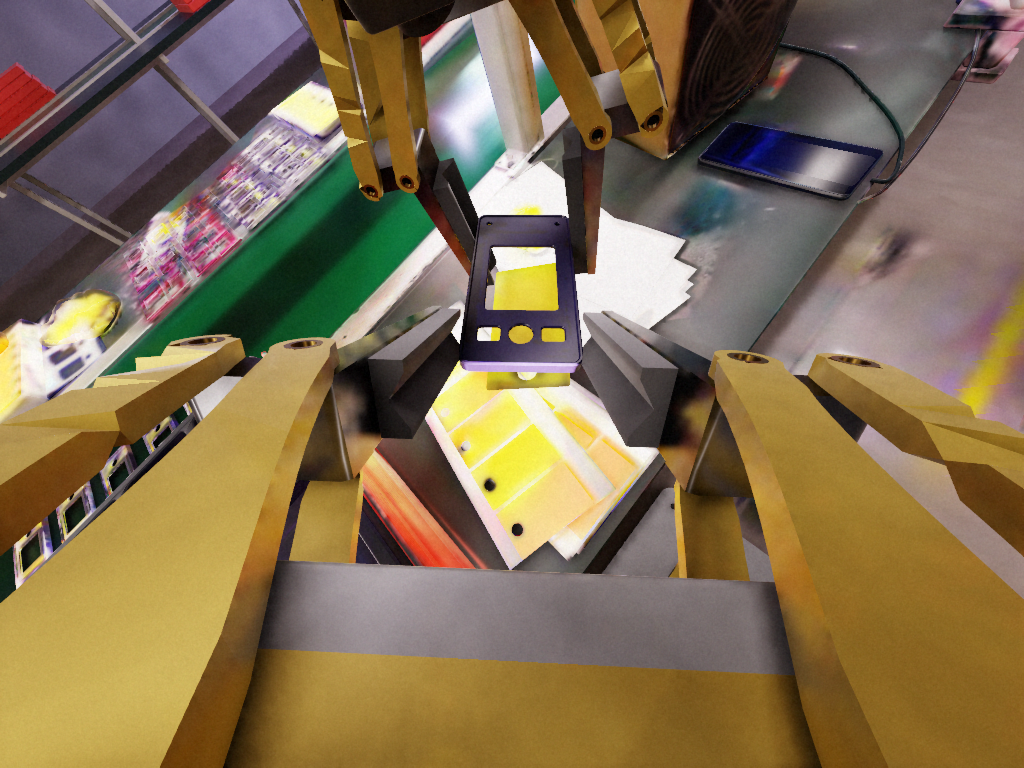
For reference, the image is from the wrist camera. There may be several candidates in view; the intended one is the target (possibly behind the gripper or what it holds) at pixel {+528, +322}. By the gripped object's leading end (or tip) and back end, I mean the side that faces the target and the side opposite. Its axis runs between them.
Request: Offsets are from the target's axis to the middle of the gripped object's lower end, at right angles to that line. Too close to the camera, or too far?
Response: Too far.

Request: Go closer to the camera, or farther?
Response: Closer.

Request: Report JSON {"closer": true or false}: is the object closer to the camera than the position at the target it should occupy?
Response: {"closer": false}

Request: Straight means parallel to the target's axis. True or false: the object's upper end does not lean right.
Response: false

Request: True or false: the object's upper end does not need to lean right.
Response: true

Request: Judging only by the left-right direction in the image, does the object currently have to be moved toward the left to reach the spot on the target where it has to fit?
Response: Yes

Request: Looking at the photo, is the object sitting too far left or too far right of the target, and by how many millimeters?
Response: Too far right, 3.3 mm

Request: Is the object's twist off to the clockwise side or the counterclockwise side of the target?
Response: counterclockwise

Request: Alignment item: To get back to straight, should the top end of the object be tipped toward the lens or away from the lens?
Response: The top end should be tipped 3° toward the lens.

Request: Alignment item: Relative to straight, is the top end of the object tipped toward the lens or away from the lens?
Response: The top end is tipped 3° away from the lens.

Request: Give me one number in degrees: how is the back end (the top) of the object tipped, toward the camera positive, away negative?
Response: -3°
